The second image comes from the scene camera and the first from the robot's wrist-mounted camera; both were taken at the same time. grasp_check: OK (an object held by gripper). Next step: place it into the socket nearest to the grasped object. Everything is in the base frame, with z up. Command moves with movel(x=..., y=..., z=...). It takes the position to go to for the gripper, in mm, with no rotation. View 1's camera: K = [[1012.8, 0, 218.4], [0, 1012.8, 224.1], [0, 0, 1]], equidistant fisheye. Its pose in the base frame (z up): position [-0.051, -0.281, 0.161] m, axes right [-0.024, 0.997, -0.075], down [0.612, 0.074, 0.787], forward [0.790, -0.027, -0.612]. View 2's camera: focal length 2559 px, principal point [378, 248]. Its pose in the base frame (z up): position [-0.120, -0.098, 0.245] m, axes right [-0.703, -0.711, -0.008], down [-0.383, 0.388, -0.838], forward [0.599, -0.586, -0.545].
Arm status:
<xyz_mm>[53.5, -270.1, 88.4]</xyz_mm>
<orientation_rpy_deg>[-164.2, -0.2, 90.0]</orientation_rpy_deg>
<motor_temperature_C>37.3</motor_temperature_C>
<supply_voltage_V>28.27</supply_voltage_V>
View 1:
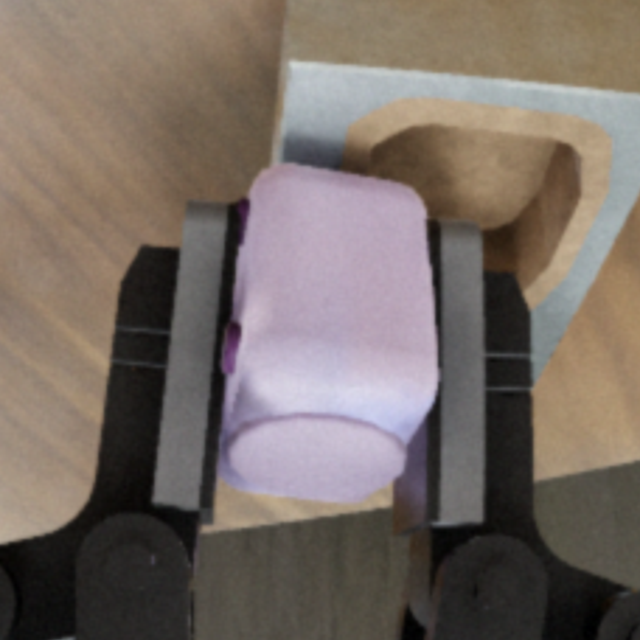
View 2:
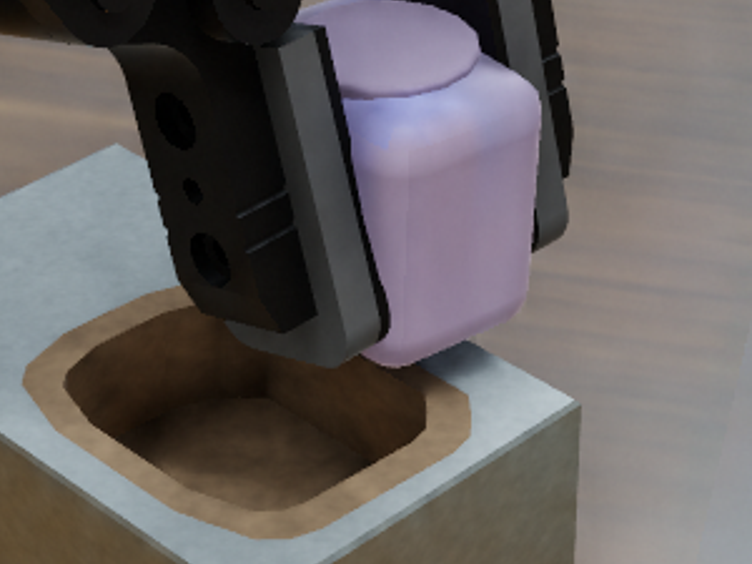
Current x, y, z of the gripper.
[53.5, -270.1, 88.4]
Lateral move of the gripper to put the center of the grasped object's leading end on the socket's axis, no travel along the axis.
movel(x=54.9, y=-249.8, z=88.4)
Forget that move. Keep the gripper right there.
movel(x=53.5, y=-270.1, z=88.4)
